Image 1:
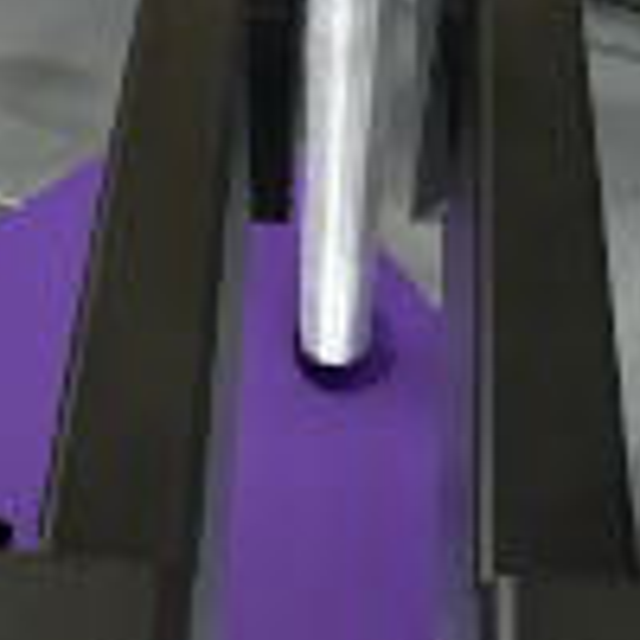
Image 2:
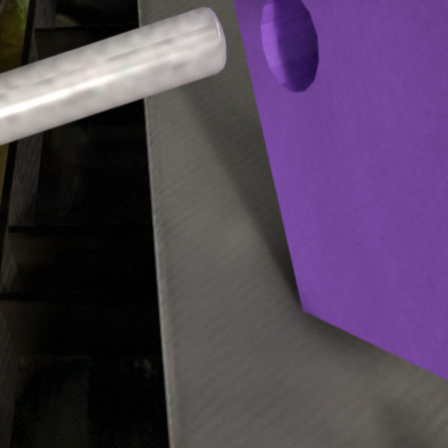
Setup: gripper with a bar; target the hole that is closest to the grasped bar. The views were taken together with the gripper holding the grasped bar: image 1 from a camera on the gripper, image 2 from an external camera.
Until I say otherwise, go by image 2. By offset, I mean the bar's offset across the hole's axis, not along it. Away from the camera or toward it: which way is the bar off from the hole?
toward

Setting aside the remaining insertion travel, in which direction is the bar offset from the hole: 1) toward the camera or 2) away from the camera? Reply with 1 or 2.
1

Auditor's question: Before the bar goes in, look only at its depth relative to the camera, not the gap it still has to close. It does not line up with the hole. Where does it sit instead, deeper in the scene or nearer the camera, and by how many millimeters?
Nearer the camera, 3.4 mm

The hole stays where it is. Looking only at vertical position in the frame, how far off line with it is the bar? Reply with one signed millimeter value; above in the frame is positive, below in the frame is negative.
+3.8 mm

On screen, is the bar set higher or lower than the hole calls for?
higher

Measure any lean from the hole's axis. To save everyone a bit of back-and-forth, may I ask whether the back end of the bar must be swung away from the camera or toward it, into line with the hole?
Toward

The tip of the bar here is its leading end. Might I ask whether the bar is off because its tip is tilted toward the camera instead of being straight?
Yes
